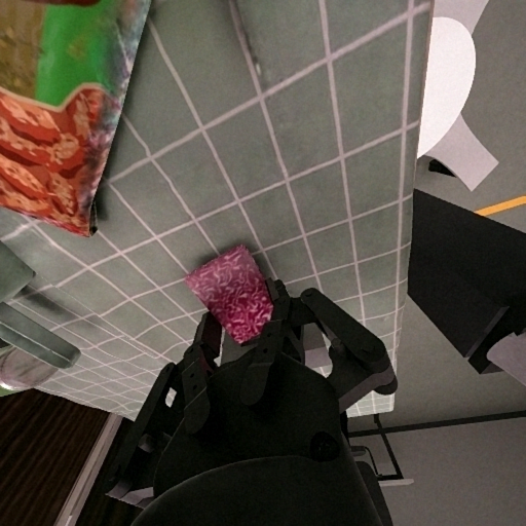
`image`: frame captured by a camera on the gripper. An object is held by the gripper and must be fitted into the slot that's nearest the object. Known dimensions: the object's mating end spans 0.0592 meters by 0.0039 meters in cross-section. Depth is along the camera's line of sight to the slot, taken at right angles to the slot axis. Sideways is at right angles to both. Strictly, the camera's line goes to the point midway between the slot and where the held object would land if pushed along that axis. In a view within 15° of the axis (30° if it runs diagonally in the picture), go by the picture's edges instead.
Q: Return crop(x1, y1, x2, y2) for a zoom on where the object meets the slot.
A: crop(190, 220, 330, 360)
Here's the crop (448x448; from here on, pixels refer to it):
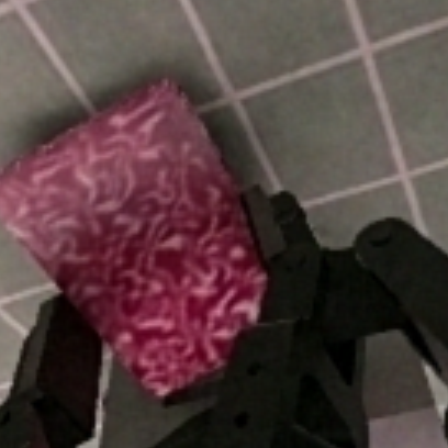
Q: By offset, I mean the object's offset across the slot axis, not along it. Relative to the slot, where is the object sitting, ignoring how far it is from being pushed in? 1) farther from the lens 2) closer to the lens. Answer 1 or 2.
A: 1
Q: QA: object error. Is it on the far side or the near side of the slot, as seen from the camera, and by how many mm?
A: Far side, 5.8 mm
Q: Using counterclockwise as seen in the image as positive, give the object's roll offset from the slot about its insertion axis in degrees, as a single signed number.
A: 12
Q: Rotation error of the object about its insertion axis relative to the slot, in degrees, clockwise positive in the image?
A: -12
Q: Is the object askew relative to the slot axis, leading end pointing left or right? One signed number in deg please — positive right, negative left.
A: 1
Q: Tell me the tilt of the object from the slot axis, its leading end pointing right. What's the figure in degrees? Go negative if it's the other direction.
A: 1
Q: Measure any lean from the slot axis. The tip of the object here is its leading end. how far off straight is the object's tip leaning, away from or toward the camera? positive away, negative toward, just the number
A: -14°
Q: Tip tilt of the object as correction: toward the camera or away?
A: As correction, the tip should be tilted 14° away from the camera.
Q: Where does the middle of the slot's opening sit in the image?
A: (249, 379)
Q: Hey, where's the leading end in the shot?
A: (233, 354)
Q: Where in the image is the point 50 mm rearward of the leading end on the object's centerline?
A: (150, 239)
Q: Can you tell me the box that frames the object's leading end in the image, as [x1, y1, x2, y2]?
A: [160, 310, 312, 398]
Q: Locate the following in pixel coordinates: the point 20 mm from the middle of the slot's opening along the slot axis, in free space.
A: (226, 346)
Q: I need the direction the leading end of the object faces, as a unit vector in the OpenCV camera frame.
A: [0.48, 0.79, 0.38]
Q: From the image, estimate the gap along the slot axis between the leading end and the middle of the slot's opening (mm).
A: 7.3 mm
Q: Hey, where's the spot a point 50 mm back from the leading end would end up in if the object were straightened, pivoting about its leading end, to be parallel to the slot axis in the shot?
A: (167, 256)
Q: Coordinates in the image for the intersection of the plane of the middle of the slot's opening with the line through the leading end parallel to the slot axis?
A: (241, 366)
